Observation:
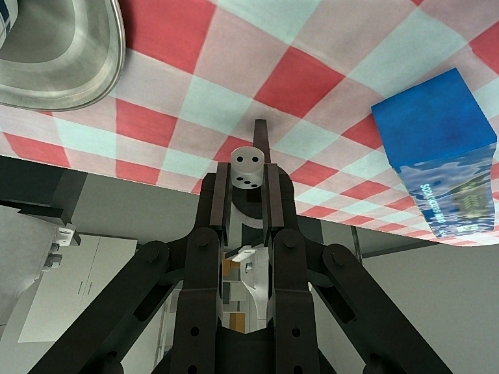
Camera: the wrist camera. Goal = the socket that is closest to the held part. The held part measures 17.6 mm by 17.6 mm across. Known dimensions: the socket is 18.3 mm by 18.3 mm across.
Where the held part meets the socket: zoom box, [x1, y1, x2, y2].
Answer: [180, 130, 290, 240]
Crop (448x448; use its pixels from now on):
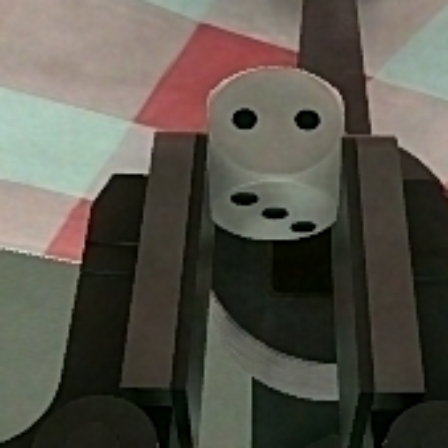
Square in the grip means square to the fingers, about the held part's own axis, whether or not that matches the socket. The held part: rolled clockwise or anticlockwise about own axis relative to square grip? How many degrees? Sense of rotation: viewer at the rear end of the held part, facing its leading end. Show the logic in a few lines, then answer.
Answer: Across its leading end, its midline runs from (211, 187) to (334, 188)
Square in the fingers, that would run from (211, 186) to (334, 189)
So it's rolled about 1° anticlockwise
=> 1° anticlockwise
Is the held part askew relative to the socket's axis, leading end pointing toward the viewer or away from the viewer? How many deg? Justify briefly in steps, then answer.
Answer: If it were straight, the held part would be seen about 30° from end-on
It's seen about 29° from end-on
Its rear end leans 30 - 29 = 1° toward the viewer, so its leading end points away from the viewer
=> 1° away
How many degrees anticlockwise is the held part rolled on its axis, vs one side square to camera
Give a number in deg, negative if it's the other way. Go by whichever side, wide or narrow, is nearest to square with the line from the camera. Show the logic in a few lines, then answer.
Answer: Across its leading end, its midline runs from (211, 187) to (334, 188)
Square to the camera, that would run from (211, 185) to (334, 190)
So it's rolled about 2° anticlockwise
=> 2
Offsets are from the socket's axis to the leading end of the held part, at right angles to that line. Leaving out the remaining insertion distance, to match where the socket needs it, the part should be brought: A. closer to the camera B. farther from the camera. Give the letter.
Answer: A
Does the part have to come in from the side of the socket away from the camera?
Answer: Yes
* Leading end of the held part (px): (273, 187)
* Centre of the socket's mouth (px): (333, 238)
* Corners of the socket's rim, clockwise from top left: (273, 184), (391, 187), (395, 295), (271, 292)
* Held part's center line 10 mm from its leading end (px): (274, 151)
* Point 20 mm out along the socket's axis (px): (344, 171)
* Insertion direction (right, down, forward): [-0.03, 0.45, 0.89]
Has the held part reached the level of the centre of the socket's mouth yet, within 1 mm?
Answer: No
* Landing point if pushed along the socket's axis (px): (271, 221)
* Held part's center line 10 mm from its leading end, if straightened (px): (274, 150)
